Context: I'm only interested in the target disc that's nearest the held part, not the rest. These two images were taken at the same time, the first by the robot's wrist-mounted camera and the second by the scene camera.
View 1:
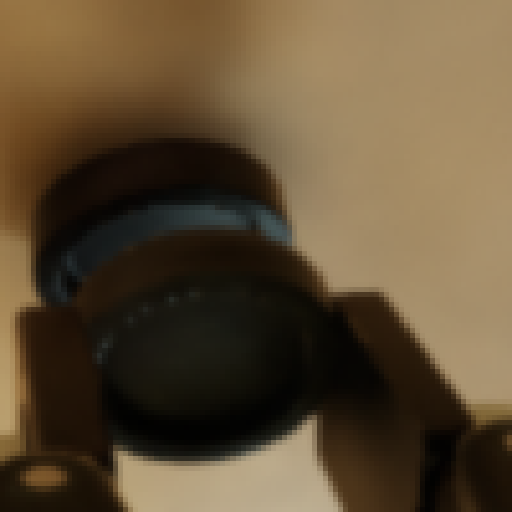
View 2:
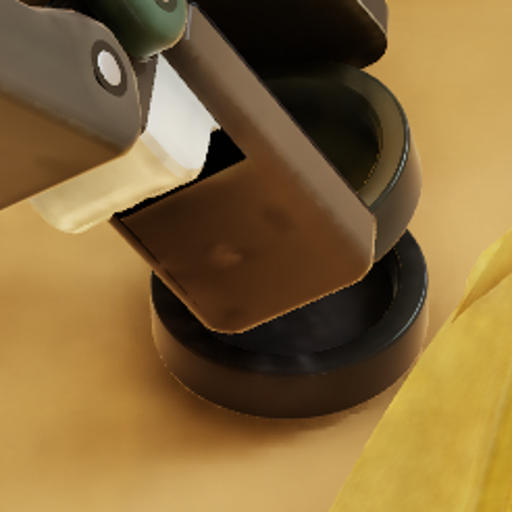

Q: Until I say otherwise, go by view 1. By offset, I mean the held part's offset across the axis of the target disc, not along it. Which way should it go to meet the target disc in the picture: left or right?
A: Left
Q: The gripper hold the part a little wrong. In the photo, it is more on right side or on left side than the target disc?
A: Right side
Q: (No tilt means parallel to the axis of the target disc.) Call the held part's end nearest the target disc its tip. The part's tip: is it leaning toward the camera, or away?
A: away
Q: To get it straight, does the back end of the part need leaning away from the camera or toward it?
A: Away from the camera
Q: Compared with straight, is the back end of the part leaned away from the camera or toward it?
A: Toward the camera
